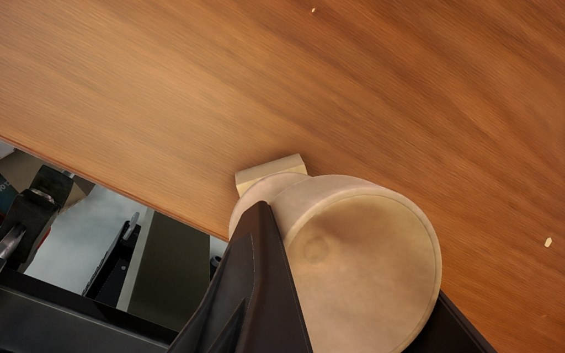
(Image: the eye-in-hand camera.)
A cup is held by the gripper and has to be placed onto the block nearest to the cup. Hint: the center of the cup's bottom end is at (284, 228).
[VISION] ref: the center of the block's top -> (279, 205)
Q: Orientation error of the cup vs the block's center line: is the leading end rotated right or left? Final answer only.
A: left
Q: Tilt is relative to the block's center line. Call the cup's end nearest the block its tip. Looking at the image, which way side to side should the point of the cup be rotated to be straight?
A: Right
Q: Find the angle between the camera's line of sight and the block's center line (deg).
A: 26 deg
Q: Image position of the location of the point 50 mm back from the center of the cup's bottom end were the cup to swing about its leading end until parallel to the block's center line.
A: (311, 319)
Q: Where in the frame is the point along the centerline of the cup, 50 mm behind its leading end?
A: (348, 274)
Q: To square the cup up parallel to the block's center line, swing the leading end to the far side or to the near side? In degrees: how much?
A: near side, 10 deg
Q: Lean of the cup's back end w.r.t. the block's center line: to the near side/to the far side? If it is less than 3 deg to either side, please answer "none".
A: near side
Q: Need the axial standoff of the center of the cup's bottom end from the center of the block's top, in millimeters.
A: 26 mm
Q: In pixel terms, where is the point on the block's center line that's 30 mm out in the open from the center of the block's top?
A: (290, 240)
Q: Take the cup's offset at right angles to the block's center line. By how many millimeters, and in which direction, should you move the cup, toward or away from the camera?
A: 3 mm away from the camera
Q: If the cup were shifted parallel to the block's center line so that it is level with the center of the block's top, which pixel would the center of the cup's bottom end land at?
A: (276, 199)
